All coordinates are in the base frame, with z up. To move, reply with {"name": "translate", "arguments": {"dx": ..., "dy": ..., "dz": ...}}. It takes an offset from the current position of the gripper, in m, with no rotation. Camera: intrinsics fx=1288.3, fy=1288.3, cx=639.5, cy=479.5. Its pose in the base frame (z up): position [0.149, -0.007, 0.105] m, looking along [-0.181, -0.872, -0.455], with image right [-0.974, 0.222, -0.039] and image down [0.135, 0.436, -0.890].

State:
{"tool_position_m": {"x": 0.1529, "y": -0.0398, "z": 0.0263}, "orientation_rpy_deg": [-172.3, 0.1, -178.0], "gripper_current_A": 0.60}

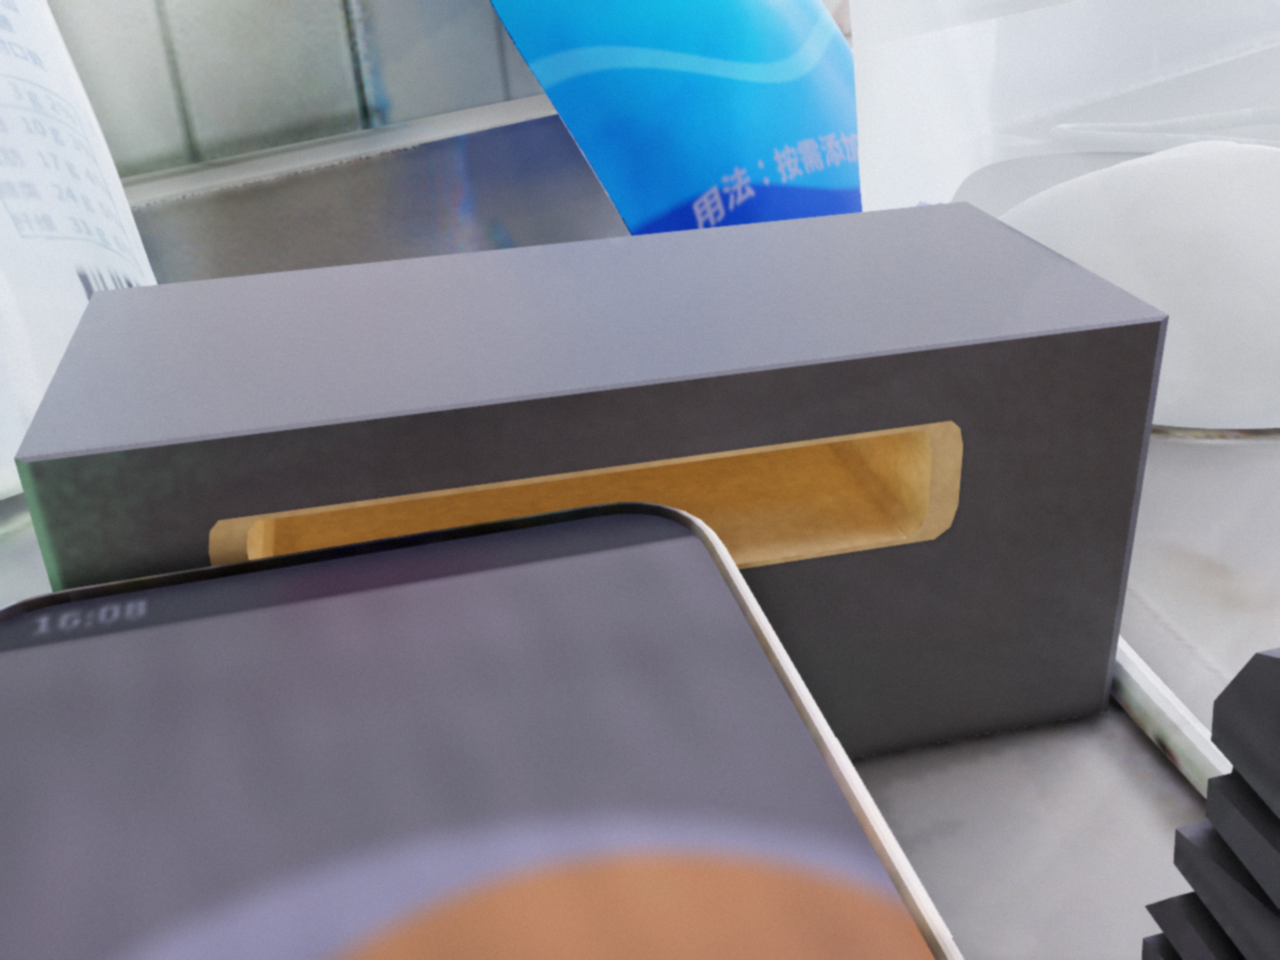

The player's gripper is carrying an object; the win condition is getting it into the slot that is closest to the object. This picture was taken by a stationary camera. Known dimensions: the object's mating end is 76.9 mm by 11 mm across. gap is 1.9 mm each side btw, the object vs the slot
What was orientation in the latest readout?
[-172.3, 0.1, -178.0]
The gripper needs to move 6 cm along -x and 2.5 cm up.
{"name": "translate", "arguments": {"dx": -0.0600, "dy": 0.0000, "dz": 0.0250}}
